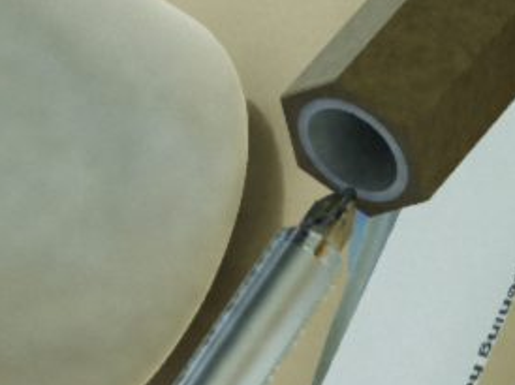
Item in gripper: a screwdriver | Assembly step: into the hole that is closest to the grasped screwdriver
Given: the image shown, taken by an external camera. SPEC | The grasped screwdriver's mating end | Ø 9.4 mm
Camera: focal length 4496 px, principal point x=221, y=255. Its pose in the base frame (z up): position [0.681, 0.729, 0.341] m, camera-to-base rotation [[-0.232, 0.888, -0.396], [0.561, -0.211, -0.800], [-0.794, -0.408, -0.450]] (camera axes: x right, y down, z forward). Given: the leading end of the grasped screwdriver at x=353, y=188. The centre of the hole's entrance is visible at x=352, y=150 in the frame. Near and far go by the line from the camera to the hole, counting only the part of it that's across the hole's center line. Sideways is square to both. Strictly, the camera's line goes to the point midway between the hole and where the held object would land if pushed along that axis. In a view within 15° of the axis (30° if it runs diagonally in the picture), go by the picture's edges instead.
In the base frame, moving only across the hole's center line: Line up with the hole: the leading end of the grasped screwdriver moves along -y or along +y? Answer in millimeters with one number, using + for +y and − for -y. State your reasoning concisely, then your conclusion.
Move right ≈ -3.1 mm, along [0.41, 0.29, -0.86]
Move to the far side ≈ 2.0 mm, along [0.13, -0.96, -0.26]
y: -3.1 × 0.29 + 2.0 × -0.96 = -2.8 mm
=> -2.8
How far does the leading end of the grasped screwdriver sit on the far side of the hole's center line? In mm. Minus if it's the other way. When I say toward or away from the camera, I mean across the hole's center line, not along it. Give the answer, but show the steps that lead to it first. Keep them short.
Leading end at x=353, y=188, hole at x=352, y=150
Gap along the axis ≈ 5.6 mm
Pushed straight in, it lands at x=377, y=160
Its miss has a component of 9.4 px to the near side
Scale that way ≈ 4.8 px/mm
Offset = 9.4 / 4.8 = 2.0 mm
=> -2.0
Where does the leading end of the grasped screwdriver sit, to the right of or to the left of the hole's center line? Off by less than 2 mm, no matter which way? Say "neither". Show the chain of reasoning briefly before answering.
Leading end at x=353, y=188, hole at x=352, y=150
Gap along the axis ≈ 5.6 mm
Pushed straight in, it lands at x=377, y=160
Its miss has a component of 25.8 px right
Scale that way ≈ 8.24 px/mm
Offset = 25.8 / 8.24 = 3.1 mm
=> right
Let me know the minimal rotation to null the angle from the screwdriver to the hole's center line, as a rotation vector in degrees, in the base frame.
[1, -6, -1]
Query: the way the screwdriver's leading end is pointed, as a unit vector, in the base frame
[-0.94, -0.03, -0.34]
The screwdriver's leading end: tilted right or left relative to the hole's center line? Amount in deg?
left, 6°
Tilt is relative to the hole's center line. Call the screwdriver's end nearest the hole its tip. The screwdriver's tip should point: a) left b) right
b
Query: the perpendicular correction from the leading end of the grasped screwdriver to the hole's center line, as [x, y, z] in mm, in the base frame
[-1.0, -2.8, 2.2]
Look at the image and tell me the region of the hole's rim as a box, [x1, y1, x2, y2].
[307, 108, 397, 192]
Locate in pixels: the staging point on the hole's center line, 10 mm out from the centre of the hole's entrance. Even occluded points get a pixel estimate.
x=307, y=201
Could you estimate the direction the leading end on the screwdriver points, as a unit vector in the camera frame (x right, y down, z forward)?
[0.47, -0.69, 0.55]
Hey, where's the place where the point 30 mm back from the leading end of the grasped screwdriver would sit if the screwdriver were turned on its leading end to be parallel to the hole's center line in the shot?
x=215, y=347
